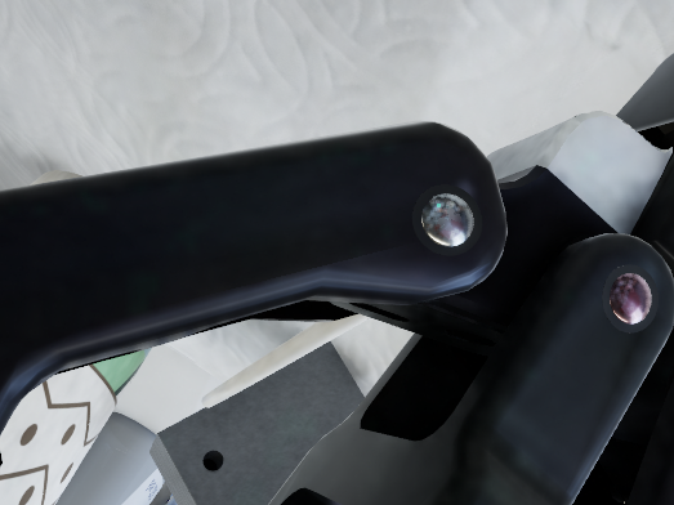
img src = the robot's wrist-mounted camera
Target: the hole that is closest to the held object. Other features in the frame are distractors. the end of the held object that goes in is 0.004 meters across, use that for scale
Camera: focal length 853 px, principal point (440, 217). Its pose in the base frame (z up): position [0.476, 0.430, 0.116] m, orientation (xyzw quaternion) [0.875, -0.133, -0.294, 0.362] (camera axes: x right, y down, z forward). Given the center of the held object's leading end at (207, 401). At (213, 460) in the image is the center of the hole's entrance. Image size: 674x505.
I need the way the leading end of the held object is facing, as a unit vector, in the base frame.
[-0.90, -0.41, 0.12]

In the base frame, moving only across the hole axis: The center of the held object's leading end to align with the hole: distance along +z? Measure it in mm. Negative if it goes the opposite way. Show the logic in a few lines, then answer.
Move right ≈ 6.5 mm, along [0.53, -0.72, -0.45]
Move toward the bottom of the picture ≈ 10.2 mm, along [0.27, -0.36, 0.89]
z: 6.5 × -0.45 + 10.2 × 0.89 = 6.2 mm
Answer: 6.2

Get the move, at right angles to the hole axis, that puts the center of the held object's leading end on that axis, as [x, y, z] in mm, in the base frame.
[6.2, -8.3, 6.2]

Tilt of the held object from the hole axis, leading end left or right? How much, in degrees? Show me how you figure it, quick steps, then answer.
Leading end at (207, 401)
50 mm back along its center line: (292, 350)
If it were straight, that would be at (239, 343)
The difference has a component of 54.1 px right
At about 4.48 px/mm, that's 54.1 / 4.48 = 12.1 mm
Its rear end leans asin(12.1 / 50) = 14° that way, so its leading end points left
Answer: Left, 14°

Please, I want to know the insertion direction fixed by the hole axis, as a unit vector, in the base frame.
[-0.80, -0.60, 0.00]

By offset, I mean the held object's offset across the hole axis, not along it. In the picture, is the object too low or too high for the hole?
It's too high in the picture.

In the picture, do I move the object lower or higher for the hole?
Move it lower in the picture.
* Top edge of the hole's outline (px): (214, 450)
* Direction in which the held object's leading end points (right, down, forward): [-0.58, 0.39, 0.71]
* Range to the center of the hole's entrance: 26.5 cm

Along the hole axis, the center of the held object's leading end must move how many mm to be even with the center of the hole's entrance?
Hard to tell from nearly end-on: about 14 to 41 mm. A side view would help.
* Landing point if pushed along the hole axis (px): (194, 423)
